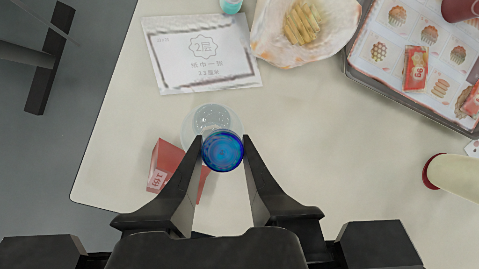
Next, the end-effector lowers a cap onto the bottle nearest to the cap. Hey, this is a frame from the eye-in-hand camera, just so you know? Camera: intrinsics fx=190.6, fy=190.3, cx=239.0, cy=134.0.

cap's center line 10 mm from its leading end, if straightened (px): (223, 150)
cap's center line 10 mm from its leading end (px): (222, 150)
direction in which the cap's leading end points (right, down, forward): [-0.08, -0.17, 0.98]

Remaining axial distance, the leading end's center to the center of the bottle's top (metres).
Unclear when looking along the axis: roughly 0.0020 to 0.0200 m. A look from the side would settle it.

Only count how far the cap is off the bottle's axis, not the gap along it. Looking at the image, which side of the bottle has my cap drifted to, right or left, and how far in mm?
Right, 7.3 mm
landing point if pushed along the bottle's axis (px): (222, 146)
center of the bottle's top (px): (213, 142)
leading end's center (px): (222, 147)

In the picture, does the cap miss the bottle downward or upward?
It misses downward in the picture.

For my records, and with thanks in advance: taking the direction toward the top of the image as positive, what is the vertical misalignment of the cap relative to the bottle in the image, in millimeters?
-3.6 mm
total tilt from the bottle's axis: 4 degrees
